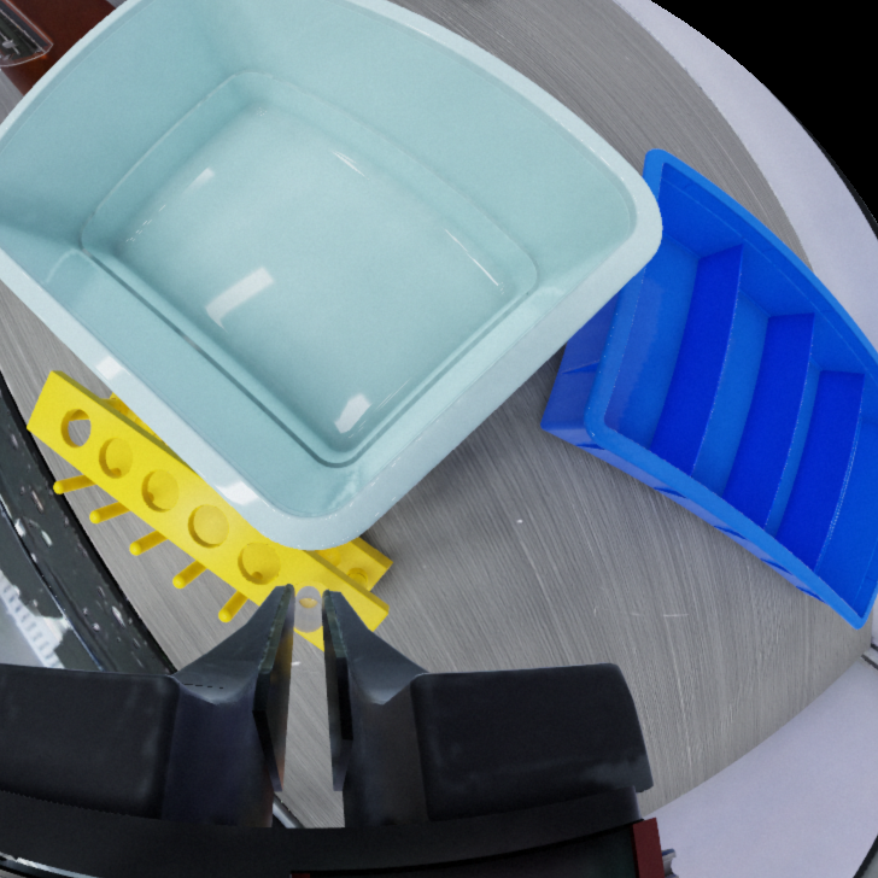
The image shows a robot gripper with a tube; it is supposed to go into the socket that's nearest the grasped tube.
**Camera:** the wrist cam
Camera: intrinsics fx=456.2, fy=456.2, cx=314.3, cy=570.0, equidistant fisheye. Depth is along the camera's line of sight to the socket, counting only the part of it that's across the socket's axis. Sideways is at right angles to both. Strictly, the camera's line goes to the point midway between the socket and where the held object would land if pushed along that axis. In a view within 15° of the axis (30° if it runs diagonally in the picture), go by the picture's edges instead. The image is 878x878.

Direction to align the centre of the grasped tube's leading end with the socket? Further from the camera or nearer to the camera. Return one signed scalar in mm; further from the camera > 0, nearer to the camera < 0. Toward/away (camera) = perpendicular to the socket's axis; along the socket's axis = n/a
3.9

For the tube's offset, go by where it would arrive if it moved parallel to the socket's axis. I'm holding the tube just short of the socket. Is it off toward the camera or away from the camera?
It's off toward the camera.

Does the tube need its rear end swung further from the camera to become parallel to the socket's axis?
yes

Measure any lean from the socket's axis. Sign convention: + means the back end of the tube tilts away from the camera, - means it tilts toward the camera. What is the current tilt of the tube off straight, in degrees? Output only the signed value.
-19

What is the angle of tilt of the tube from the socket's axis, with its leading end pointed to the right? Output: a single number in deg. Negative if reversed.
-2

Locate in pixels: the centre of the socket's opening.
x=310, y=601

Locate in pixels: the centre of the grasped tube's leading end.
x=308, y=597

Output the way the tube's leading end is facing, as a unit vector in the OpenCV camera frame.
[-0.01, -0.02, 1.00]

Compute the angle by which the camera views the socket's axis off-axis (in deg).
24°

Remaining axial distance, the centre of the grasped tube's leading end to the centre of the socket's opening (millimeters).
5.4 mm

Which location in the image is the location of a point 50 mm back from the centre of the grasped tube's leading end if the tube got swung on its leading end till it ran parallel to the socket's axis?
x=287, y=643

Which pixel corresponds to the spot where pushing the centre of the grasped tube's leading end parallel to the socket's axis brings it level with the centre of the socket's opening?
x=310, y=593
